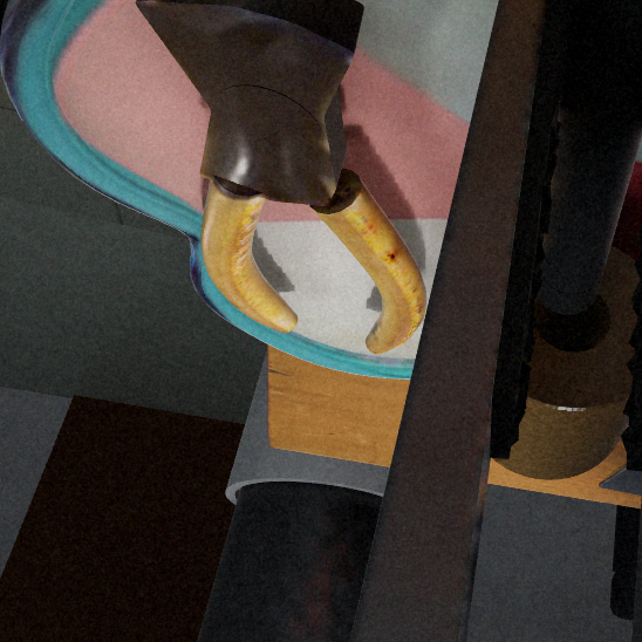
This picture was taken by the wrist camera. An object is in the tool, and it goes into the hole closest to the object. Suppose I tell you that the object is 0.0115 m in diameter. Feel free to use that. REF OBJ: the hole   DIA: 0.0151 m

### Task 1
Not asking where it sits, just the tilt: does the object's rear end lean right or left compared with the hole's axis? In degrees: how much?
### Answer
1° left
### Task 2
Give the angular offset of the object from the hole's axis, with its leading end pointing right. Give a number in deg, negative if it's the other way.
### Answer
1
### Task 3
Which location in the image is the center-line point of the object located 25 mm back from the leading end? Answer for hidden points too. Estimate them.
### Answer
(580, 222)
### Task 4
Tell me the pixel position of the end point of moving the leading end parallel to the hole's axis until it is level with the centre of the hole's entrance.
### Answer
(561, 307)
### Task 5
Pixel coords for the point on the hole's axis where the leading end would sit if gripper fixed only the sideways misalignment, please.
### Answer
(577, 297)
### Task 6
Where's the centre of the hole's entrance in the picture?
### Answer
(572, 316)
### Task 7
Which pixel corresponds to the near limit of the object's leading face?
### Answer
(559, 315)
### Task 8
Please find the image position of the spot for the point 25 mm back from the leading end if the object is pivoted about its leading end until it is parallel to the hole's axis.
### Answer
(586, 211)
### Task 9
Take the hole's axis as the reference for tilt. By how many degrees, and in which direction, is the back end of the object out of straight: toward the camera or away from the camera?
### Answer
5°, toward the camera
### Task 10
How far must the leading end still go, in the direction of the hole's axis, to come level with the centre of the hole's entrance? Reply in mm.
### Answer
8 mm
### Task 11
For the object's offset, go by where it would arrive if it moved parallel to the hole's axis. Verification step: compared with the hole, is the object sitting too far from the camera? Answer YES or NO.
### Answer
YES
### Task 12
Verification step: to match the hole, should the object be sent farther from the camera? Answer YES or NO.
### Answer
NO
